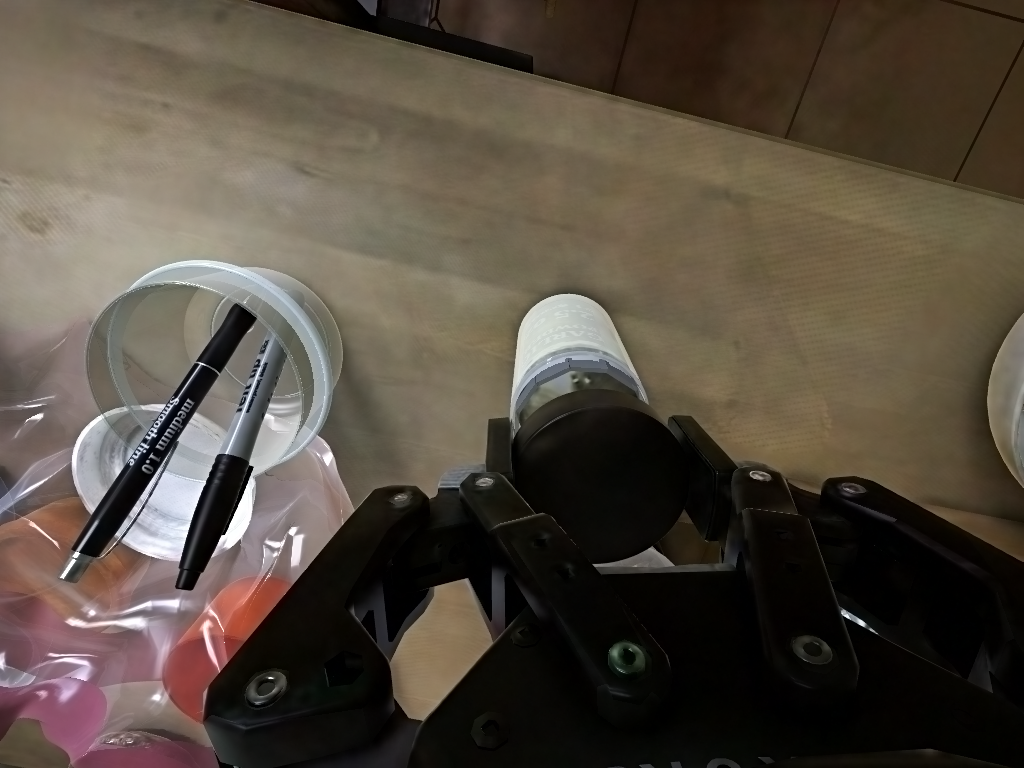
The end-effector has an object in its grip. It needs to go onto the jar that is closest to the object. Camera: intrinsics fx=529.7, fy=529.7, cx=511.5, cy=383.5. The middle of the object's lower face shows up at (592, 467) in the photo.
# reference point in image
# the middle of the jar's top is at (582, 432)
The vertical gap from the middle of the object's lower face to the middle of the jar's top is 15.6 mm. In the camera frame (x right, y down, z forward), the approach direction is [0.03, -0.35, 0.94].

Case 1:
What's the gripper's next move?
Tilt the object's back end 4 degrees left, pivoting on its leading end. Move the object 4.3 mm towards the camera. Then push it straight on.

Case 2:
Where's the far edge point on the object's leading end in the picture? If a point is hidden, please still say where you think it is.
(608, 536)

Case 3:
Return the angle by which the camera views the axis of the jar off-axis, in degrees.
27

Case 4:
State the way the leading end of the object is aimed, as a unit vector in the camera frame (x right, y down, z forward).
[-0.04, -0.34, 0.94]

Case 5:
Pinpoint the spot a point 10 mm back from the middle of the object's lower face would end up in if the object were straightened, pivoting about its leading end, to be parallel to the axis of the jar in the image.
(596, 484)

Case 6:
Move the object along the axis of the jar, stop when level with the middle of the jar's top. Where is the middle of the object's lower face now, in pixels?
(586, 443)
